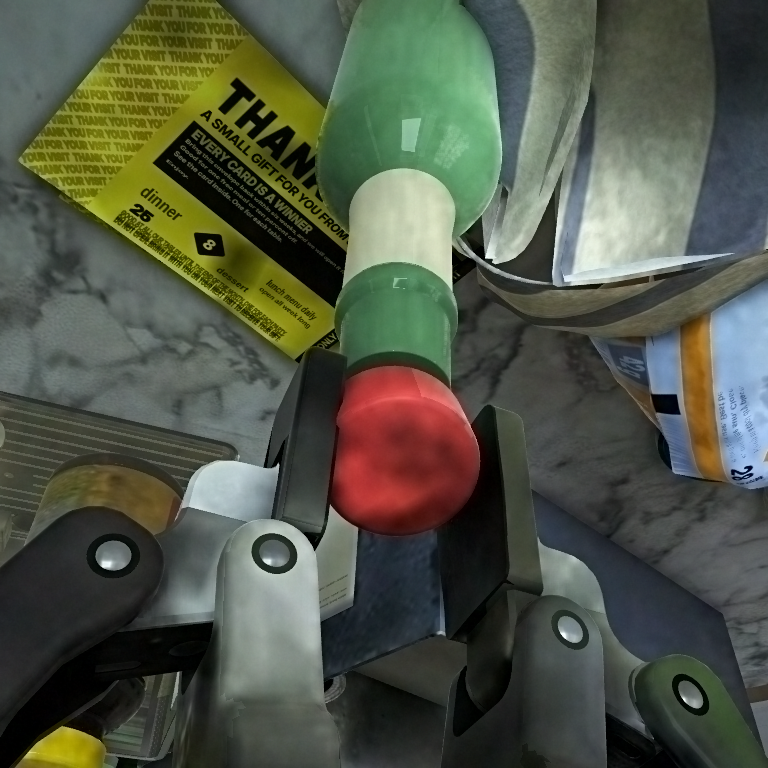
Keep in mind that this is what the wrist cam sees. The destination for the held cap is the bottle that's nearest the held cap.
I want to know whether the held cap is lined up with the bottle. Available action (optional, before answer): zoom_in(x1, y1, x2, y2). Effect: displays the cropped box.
zoom_in(260, 300, 520, 560)
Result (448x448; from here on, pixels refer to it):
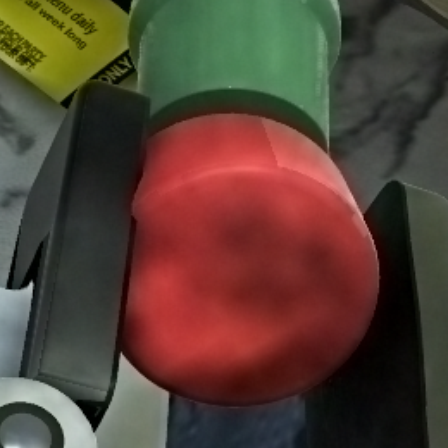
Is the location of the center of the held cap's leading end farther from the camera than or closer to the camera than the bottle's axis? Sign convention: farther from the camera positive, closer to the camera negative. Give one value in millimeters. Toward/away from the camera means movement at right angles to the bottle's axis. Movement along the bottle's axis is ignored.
-0.3
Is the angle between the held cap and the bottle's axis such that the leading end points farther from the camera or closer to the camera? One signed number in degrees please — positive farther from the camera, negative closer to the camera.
25
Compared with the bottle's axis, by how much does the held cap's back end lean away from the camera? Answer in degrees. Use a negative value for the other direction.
-25
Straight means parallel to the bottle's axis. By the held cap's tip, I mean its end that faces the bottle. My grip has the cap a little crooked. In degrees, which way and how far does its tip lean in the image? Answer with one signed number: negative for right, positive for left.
6°
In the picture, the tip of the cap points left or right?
left
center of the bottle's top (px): (231, 159)
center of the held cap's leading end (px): (227, 232)
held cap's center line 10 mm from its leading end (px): (238, 278)
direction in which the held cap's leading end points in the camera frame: [-0.09, -0.37, 0.92]
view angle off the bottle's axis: 47°
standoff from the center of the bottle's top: 10.3 mm
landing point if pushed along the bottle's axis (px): (228, 157)
